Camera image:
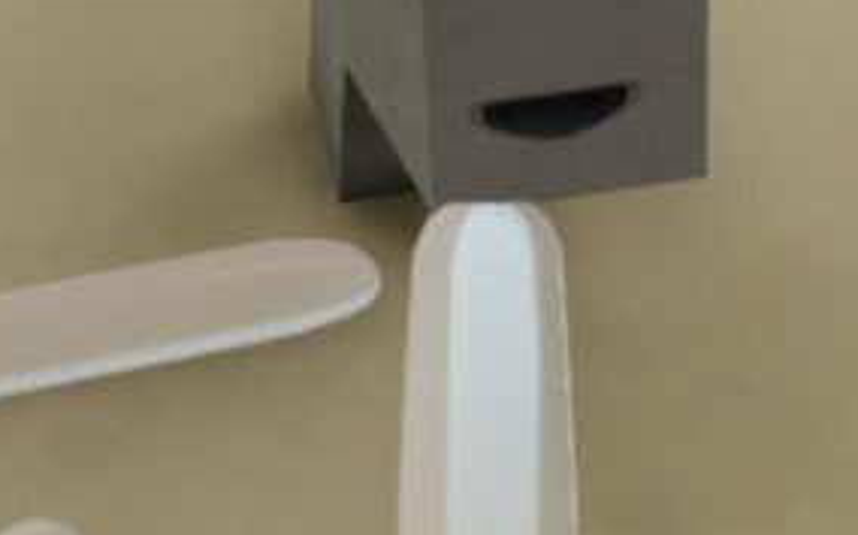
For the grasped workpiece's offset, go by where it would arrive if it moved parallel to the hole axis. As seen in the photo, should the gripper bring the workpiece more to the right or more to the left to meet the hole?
It should bring it more to the right.
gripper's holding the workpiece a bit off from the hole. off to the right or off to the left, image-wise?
to the left
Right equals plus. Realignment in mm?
9 mm
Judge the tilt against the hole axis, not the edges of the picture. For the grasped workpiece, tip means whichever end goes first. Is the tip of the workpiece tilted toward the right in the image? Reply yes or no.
yes
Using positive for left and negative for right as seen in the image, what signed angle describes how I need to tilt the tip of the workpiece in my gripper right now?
14.8°
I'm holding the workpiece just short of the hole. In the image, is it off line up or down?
down
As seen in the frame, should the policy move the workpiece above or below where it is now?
Above
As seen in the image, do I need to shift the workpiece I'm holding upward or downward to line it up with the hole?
upward
